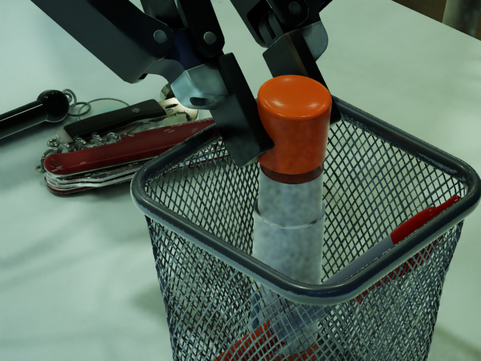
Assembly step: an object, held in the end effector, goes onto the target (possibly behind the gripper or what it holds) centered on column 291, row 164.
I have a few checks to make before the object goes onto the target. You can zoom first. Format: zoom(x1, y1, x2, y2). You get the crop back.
zoom(220, 80, 370, 230)
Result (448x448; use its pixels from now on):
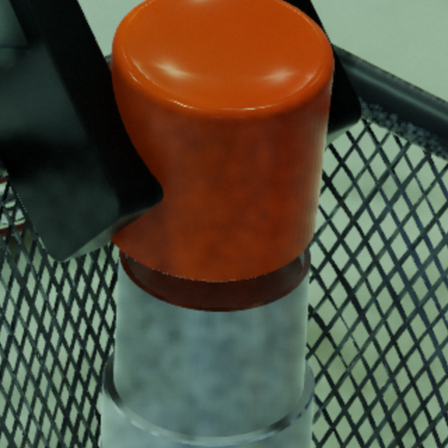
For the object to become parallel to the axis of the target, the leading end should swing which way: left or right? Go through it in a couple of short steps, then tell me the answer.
Leading end at x=205, y=213
20 mm back along its center line: x=220, y=82
If it were straight, that would be at x=212, y=76
The difference has a component of 8.4 px right
At about 8.32 px/mm, that's 8.4 / 8.32 = 1.0 mm
Its back end leans asin(1.0 / 20) = 3° that way, so its leading end points left
Final answer: Right
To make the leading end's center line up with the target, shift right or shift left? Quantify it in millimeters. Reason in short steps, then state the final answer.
Leading end at x=205, y=213, target at x=215, y=253
Gap along the axis ≈ 5.4 mm
Pushed straight on, it lands at x=204, y=248
Its miss has a component of 10.9 px left
Scale that way ≈ 8.14 px/mm
Offset = 10.9 / 8.14 = 1.3 mm
Final answer: Right, 1.3 mm
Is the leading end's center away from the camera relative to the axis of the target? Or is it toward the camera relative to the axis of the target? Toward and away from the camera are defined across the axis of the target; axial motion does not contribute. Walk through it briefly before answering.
Leading end at x=205, y=213, target at x=215, y=253
Gap along the axis ≈ 5.4 mm
Pushed straight on, it lands at x=204, y=248
Its miss has a component of 4.7 px away from the camera
Scale that way ≈ 4.75 px/mm
Offset = 4.7 / 4.75 = 1.0 mm
Final answer: Away
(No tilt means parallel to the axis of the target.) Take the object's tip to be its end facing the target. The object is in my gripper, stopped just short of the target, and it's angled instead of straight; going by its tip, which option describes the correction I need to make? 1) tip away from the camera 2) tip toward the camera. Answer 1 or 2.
2
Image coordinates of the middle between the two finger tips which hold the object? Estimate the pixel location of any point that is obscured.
x=214, y=192
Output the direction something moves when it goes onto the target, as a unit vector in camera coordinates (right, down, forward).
[-0.02, 0.81, 0.59]
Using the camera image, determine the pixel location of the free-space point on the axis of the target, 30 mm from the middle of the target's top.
x=224, y=49
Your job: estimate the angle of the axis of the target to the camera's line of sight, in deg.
54°
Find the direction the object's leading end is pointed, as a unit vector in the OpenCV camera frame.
[-0.07, 0.78, 0.63]
